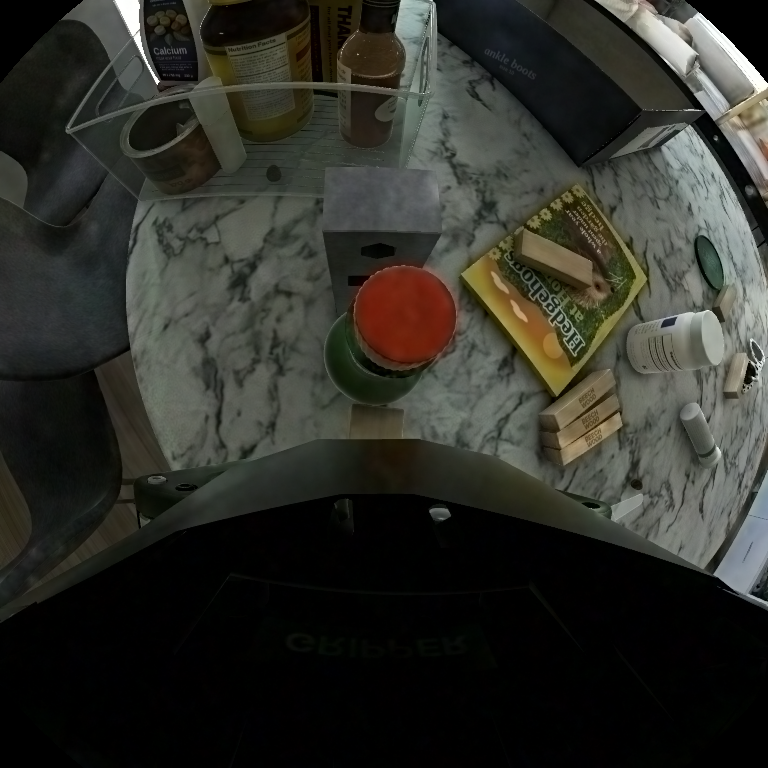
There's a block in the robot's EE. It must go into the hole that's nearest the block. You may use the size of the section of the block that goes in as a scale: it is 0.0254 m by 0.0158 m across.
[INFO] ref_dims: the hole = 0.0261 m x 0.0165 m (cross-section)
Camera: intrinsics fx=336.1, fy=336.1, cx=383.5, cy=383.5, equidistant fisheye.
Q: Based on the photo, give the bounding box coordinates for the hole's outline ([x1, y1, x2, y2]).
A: [347, 275, 399, 286]
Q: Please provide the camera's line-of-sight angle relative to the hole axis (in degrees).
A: 70.9
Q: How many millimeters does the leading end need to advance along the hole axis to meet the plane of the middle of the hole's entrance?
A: 65.3 mm
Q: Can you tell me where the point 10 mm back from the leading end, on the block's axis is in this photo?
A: (374, 428)
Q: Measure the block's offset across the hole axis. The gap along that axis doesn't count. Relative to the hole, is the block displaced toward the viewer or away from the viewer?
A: Toward the viewer
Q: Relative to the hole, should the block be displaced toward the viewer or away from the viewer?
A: Away from the viewer
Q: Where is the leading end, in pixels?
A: (375, 407)
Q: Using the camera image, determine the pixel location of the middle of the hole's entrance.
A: (372, 280)
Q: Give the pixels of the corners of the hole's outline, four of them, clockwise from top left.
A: (347, 275), (399, 275), (395, 285), (347, 286)
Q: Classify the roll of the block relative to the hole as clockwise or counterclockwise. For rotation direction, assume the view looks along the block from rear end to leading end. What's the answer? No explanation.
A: Clockwise
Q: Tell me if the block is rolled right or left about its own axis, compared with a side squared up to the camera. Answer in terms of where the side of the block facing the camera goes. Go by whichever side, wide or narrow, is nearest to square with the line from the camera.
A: Right
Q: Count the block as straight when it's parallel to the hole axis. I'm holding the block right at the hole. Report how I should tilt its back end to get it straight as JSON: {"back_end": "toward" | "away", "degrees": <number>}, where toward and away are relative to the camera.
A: {"back_end": "away", "degrees": 10.4}
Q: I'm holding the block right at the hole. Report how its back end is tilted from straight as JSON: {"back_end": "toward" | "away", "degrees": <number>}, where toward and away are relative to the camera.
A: {"back_end": "toward", "degrees": 10.4}
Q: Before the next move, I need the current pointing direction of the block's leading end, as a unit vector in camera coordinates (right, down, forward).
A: [0.08, -0.98, 0.21]
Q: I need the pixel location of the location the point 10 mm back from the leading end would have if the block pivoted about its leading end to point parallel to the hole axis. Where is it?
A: (376, 428)
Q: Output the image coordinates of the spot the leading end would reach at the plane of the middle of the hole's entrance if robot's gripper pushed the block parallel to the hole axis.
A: (372, 277)
